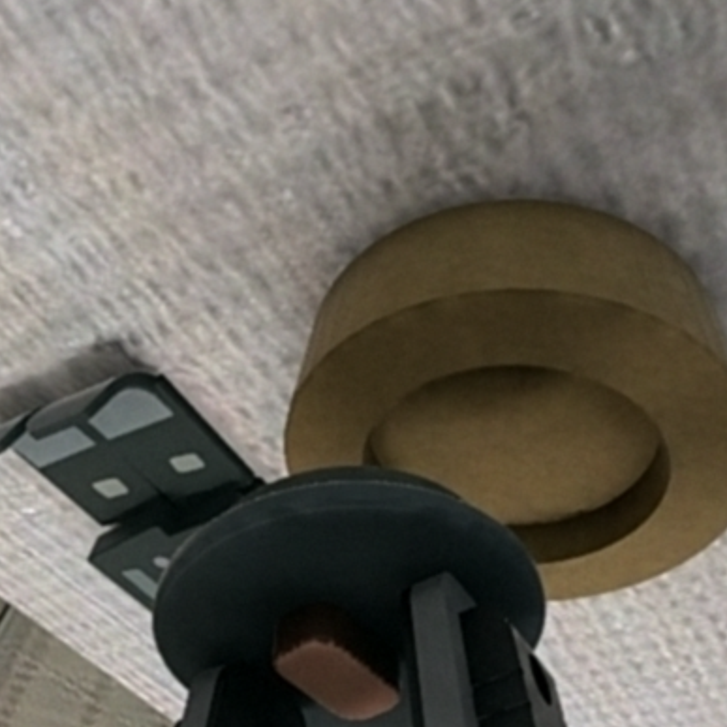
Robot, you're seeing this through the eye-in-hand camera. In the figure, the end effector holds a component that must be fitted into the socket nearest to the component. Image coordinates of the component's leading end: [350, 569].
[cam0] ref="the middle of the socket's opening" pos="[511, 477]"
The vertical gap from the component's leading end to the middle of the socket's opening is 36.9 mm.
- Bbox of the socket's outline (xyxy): [361, 365, 670, 564]
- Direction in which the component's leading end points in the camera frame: [-0.05, -0.55, 0.83]
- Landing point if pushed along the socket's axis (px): [375, 412]

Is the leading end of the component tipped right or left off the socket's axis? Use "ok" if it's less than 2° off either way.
Left

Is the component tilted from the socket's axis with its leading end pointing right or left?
Left

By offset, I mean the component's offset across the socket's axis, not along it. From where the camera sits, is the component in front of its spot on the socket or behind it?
in front

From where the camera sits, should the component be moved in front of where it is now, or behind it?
behind

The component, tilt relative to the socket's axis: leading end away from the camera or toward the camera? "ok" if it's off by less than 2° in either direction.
Away
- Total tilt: 11°
